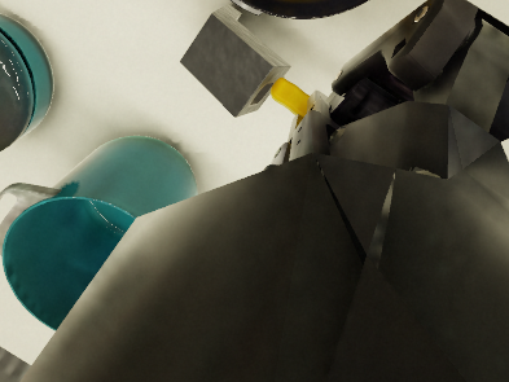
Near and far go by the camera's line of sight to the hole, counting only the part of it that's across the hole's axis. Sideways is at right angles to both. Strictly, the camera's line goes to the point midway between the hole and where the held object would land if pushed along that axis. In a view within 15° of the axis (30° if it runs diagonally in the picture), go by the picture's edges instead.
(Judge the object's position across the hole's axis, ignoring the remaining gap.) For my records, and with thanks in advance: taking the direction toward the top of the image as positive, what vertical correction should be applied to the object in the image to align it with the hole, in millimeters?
-8.6 mm
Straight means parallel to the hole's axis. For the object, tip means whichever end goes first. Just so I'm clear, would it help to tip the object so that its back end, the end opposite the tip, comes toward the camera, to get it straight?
Yes
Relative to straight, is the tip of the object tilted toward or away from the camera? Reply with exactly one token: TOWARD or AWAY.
TOWARD
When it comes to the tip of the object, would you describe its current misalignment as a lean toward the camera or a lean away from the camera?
Toward
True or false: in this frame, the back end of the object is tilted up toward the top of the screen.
True
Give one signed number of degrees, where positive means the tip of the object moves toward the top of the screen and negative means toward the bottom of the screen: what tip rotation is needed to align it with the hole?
3
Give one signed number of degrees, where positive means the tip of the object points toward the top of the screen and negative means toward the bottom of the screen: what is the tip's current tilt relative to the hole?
-3
